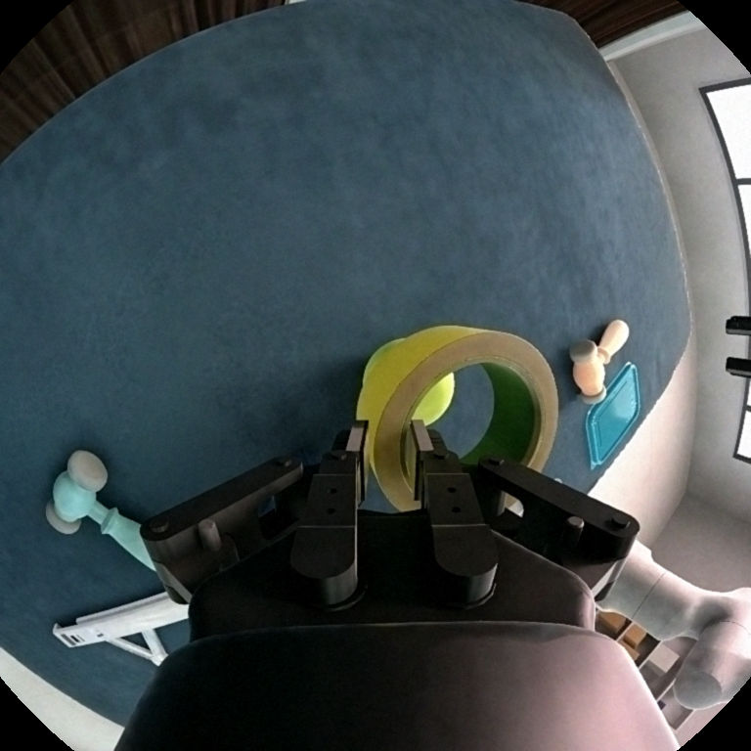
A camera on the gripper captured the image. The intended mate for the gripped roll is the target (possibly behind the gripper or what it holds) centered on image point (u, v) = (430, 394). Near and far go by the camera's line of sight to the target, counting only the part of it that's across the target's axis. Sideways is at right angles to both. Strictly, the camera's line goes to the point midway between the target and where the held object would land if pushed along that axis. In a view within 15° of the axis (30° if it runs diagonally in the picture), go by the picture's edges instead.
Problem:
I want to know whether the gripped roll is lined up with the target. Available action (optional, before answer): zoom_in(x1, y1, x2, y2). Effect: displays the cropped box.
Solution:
zoom_in(320, 300, 550, 530)
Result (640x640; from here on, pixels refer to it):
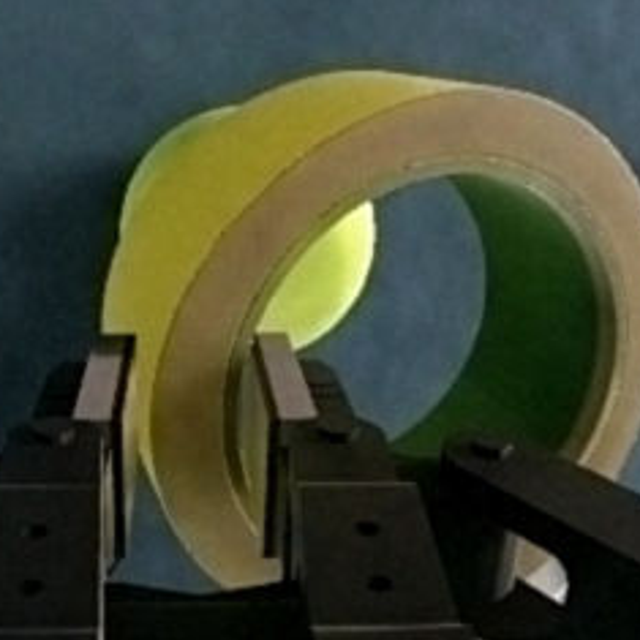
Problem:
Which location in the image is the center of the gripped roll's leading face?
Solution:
(338, 306)
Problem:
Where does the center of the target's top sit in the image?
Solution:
(307, 262)
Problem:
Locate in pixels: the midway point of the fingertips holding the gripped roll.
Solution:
(192, 403)
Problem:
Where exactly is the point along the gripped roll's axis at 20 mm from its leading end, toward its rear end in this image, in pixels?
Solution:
(376, 335)
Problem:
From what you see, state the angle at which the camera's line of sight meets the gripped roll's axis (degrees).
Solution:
29°
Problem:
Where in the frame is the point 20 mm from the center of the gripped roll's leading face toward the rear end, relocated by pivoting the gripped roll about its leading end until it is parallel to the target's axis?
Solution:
(389, 333)
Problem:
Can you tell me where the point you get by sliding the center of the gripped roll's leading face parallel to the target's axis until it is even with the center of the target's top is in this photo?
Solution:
(313, 293)
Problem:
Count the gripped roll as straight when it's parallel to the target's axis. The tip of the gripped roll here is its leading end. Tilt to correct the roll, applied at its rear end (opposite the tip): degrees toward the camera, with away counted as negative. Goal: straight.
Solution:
-7°
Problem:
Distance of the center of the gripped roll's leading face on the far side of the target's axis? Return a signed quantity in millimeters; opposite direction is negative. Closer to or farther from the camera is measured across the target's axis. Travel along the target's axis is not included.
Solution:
5
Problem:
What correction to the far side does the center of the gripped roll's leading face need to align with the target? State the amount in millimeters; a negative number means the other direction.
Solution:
-5
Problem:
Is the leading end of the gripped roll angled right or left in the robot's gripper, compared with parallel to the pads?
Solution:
left
